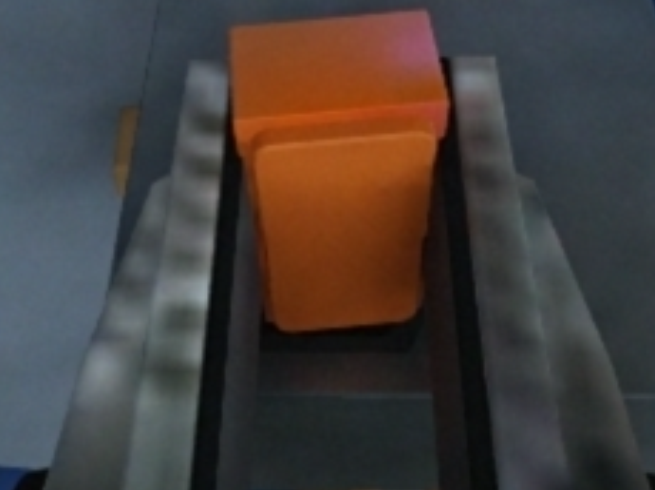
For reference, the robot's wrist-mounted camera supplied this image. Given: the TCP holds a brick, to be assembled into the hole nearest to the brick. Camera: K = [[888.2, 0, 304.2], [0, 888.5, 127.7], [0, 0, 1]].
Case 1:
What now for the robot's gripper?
Twist the brick 6° clockwise, as seen from its back end. Shift the brick 4 mm left and 4 mm farther from the camera. Then slide it straight in.

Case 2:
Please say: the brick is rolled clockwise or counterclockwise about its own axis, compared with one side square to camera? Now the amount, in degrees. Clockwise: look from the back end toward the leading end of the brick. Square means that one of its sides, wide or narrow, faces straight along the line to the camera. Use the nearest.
counterclockwise, 5°

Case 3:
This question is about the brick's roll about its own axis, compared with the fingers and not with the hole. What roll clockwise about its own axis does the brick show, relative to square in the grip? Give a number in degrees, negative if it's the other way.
-6

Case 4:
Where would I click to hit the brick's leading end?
[339, 281]

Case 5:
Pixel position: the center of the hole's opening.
[304, 265]

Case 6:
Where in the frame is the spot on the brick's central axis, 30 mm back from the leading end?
[335, 87]

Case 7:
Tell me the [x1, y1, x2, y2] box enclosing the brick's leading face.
[260, 227, 420, 337]

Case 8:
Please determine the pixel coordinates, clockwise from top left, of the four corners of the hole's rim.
[215, 202], [396, 203], [404, 336], [201, 335]

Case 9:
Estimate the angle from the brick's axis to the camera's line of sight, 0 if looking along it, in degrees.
29°

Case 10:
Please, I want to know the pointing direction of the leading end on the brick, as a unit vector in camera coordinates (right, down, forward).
[0.04, 0.63, 0.78]

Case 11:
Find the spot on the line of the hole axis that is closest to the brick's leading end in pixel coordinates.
[303, 245]

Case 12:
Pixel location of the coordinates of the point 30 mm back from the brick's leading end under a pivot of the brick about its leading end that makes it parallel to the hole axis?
[342, 84]

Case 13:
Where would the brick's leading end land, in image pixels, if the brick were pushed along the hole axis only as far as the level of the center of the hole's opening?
[339, 300]

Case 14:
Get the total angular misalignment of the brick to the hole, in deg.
1°
